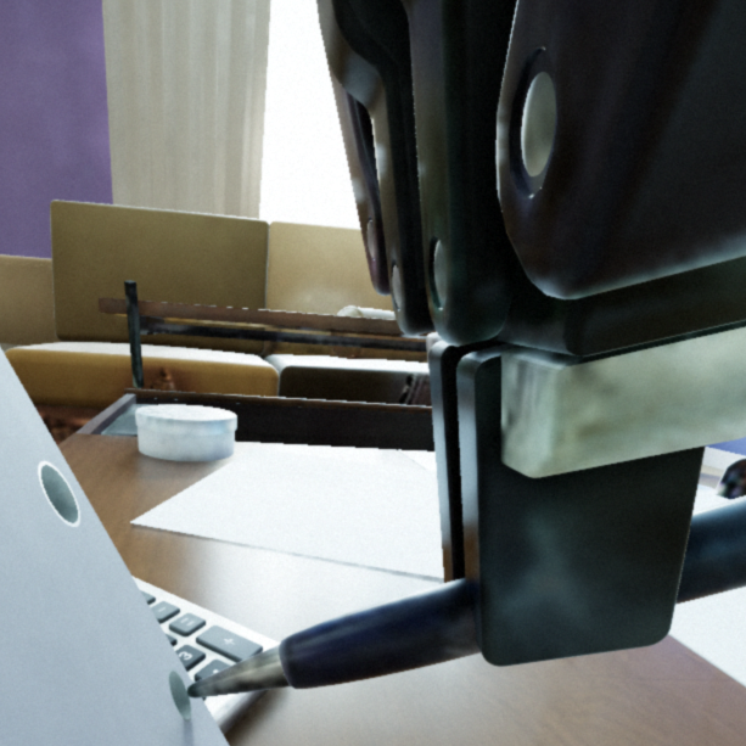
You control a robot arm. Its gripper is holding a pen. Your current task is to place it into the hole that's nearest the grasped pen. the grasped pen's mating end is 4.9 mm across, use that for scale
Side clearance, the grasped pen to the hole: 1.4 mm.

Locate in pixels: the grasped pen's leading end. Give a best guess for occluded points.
[187, 692]
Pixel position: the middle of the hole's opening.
[180, 694]
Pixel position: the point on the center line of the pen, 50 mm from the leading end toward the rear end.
[513, 601]
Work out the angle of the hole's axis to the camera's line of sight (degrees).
72°
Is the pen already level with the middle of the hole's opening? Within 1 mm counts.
Yes
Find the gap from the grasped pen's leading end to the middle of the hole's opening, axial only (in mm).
0.4 mm
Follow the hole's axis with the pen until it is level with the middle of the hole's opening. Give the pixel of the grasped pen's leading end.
[185, 693]
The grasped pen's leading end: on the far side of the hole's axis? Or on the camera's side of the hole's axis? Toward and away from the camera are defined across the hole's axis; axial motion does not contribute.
Far side
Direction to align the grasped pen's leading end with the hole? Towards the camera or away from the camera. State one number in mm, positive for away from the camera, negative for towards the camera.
-2.8
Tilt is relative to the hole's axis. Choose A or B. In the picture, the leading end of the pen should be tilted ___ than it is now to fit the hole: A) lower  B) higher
A
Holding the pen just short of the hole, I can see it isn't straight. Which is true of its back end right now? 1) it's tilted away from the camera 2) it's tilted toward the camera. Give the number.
2
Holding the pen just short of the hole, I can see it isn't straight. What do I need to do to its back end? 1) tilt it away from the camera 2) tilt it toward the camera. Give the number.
1
